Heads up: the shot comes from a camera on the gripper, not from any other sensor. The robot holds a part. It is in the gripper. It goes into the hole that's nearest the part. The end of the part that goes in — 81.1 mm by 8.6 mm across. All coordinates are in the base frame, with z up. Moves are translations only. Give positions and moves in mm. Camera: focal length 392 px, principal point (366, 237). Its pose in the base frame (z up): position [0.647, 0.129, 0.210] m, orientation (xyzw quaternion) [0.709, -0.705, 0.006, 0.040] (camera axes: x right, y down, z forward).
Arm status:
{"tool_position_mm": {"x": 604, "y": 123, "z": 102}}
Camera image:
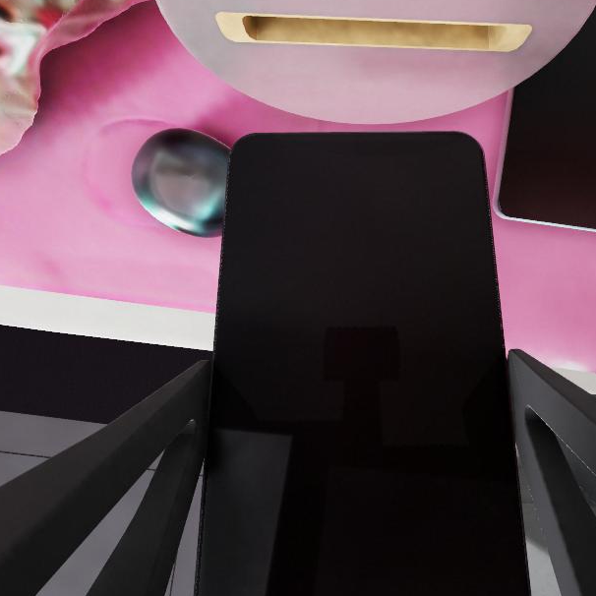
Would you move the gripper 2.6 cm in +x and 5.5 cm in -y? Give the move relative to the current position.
{"x": 26, "y": -55, "z": 0}
